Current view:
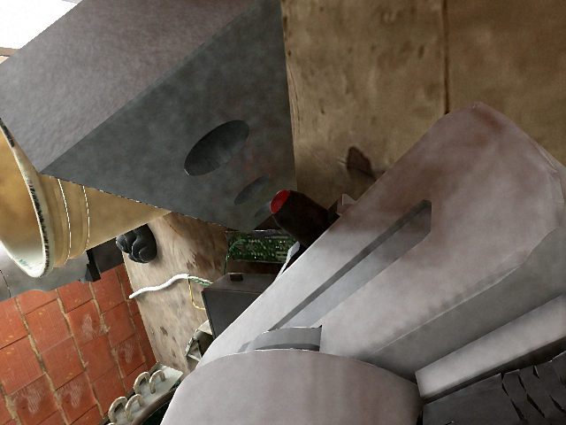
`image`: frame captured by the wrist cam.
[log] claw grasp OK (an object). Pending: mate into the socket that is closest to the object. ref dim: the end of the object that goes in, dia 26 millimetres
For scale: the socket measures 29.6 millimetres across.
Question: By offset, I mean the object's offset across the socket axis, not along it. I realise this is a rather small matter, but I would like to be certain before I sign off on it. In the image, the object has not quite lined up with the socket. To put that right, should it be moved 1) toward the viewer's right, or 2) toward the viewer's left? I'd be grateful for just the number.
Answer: 2
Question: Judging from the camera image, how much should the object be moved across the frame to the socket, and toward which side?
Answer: 8 mm toward the left
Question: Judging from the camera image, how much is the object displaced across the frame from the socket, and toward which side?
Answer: 8 mm toward the right
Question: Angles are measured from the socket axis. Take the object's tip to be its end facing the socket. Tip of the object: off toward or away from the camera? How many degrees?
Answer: Toward, 18°
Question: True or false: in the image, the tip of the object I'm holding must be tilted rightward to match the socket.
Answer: True
